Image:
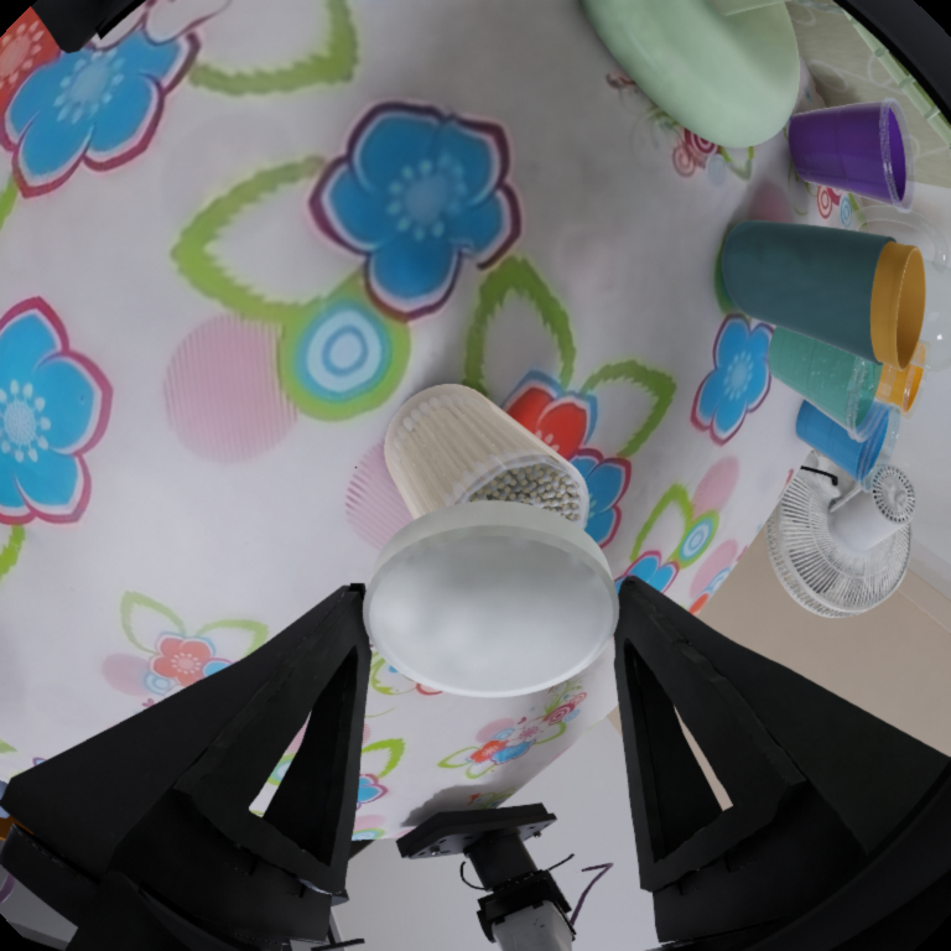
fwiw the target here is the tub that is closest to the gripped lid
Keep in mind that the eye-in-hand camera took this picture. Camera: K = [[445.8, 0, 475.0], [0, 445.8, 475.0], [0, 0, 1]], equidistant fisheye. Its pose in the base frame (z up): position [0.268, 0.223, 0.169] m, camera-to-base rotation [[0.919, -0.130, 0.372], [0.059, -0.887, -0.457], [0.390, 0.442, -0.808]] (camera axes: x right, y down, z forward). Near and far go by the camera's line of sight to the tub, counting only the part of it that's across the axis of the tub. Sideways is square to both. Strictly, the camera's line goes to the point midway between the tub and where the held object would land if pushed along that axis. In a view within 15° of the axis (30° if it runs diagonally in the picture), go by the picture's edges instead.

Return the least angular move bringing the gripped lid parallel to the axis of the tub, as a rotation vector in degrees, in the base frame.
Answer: [-2, 23, 0]

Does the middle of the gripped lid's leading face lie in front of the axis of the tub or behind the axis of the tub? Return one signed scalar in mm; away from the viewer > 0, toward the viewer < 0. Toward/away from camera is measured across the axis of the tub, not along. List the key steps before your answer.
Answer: Leading end at [491, 602], tub at [519, 533]
Gap along the axis ≈ 32.0 mm
Pushed straight on, it lands at [443, 527]
Its miss has a component of 50.6 px toward the viewer
Scale that way ≈ 2.52 px/mm
Offset = 50.6 / 2.52 = 20.1 mm
Answer: -20.1

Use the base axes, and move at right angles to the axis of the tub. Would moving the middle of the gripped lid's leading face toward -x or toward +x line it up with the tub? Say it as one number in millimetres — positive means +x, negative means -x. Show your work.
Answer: Move to the right ≈ 16.6 mm, along [0.84, 0.55, 0.00]
Move away from the viewer ≈ 20.1 mm, along [0.55, -0.84, 0.00]
x: 16.6 × 0.84 + 20.1 × 0.55 = 25.0 mm
Answer: 25.0

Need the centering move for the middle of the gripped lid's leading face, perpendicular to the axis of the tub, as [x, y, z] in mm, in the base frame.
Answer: [24.9, -7.6, 0.0]

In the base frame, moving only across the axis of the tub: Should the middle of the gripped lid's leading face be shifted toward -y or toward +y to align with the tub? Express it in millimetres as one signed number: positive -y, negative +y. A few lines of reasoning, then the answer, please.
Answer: Move to the right ≈ 16.6 mm, along [0.84, 0.55, 0.00]
Move away from the viewer ≈ 20.1 mm, along [0.55, -0.84, 0.00]
y: 16.6 × 0.55 + 20.1 × -0.84 = -7.8 mm
Answer: 7.8

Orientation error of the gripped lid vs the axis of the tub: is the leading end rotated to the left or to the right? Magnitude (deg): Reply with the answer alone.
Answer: Right, 21 deg

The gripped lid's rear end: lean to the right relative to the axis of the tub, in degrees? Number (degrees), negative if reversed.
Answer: -21

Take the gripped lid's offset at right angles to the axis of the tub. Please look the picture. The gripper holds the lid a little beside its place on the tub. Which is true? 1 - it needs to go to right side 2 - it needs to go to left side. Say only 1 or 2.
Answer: 1

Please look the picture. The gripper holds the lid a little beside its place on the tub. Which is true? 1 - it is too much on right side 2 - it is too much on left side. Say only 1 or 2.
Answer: 2
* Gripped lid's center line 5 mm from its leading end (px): [492, 618]
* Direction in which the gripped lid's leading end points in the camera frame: [0.01, -0.49, 0.87]
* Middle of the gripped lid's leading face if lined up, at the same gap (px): [576, 599]
